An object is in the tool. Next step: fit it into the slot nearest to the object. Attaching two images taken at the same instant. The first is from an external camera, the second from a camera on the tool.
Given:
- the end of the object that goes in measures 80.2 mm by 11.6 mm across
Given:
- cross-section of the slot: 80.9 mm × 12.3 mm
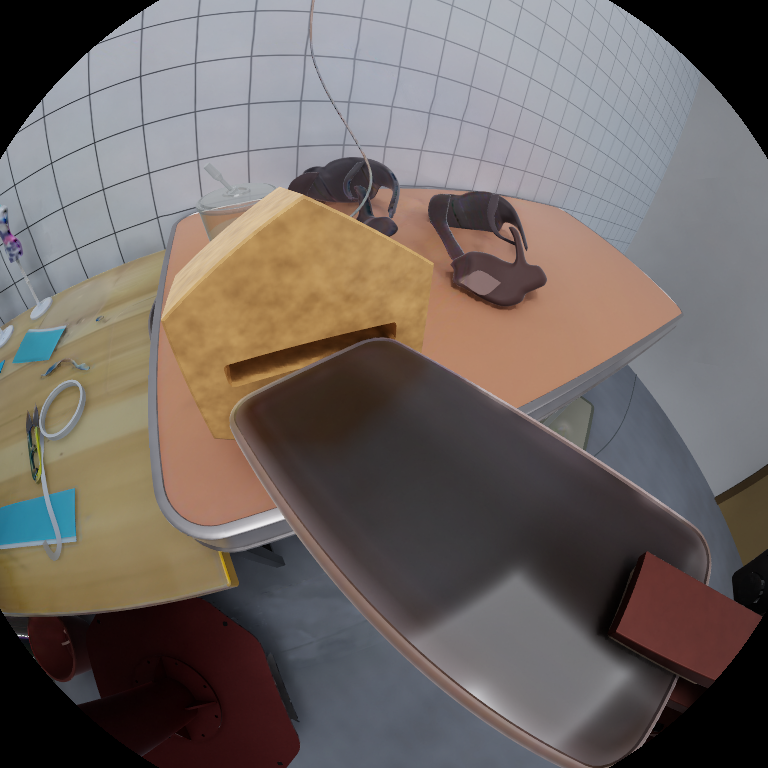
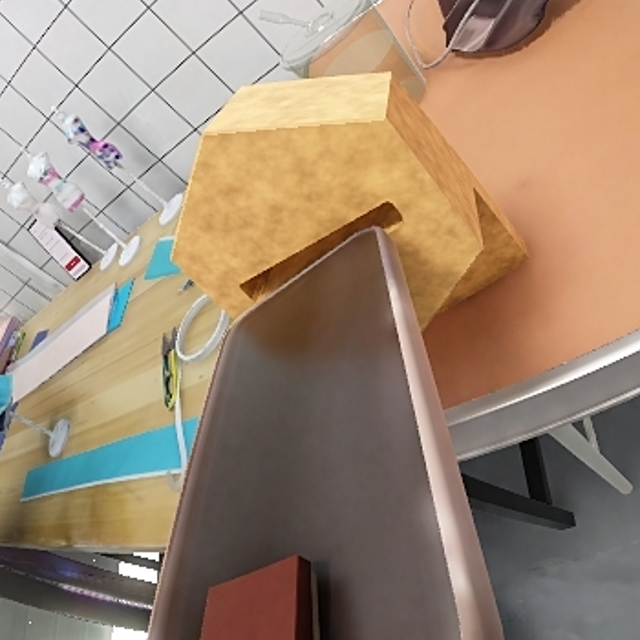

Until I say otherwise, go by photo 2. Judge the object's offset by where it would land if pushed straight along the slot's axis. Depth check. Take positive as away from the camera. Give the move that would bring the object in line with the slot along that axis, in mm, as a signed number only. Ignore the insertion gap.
-6

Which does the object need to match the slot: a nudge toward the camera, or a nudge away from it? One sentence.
It needs a nudge toward the camera.

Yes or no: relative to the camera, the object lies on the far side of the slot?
Yes

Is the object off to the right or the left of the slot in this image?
The left

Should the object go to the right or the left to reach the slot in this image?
The right

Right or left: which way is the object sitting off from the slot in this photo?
left

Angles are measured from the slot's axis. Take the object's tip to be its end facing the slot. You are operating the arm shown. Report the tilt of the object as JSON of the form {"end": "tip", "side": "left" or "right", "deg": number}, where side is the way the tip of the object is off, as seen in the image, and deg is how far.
{"end": "tip", "side": "left", "deg": 5.0}

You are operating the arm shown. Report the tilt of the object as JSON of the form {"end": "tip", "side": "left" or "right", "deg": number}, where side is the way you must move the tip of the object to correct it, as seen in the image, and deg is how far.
{"end": "tip", "side": "right", "deg": 5.0}

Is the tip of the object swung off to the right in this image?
No.

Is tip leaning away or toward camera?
away

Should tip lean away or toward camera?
toward

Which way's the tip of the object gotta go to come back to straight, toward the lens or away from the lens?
Toward
